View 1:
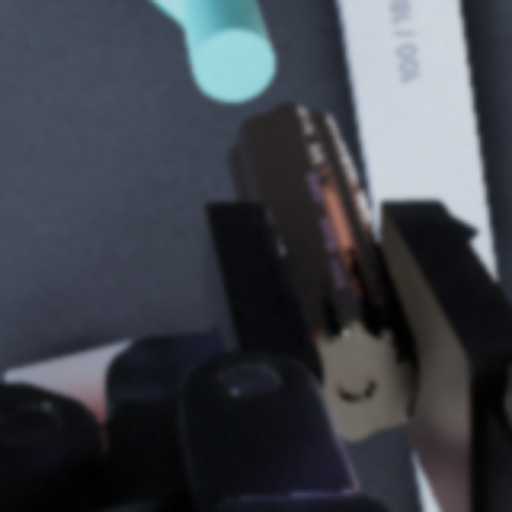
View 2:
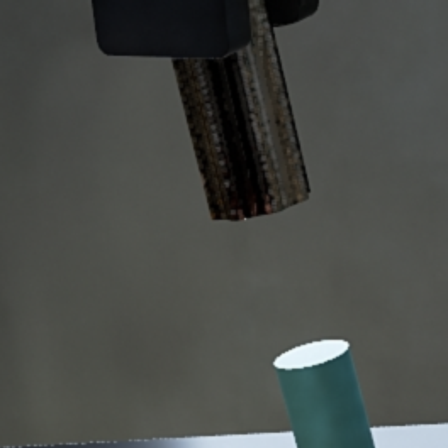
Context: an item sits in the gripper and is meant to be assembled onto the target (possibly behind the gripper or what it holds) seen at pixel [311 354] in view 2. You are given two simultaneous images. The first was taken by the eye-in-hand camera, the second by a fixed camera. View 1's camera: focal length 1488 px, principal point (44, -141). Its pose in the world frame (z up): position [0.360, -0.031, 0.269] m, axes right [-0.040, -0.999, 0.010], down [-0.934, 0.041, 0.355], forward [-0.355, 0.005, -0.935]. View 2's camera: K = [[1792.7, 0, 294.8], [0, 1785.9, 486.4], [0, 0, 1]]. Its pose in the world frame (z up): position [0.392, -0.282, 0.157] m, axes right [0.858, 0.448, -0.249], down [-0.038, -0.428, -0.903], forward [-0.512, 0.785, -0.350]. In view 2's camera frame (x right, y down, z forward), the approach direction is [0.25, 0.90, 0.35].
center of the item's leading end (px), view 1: (287, 155)
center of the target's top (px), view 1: (234, 66)
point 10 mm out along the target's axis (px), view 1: (243, 101)
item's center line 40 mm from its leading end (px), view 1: (347, 356)
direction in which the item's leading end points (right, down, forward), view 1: [0.00, -0.33, 0.94]
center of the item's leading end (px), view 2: (261, 204)
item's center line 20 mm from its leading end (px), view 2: (228, 70)
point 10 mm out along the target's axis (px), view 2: (294, 293)
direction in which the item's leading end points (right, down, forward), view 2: [0.22, 0.91, 0.36]
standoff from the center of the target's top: 25.0 mm
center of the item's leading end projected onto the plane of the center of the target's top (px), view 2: (303, 362)
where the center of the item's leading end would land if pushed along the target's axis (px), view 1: (259, 62)
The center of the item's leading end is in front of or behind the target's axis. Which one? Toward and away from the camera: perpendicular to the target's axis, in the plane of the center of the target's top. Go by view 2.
in front
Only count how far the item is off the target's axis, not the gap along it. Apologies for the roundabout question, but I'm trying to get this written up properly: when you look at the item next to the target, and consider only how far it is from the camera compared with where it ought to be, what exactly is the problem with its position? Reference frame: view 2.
It's too close to the camera
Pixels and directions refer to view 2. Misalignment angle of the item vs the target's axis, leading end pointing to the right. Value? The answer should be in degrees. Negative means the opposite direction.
-1
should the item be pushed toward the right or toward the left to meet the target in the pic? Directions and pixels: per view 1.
toward the left
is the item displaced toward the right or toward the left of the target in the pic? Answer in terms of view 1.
toward the right
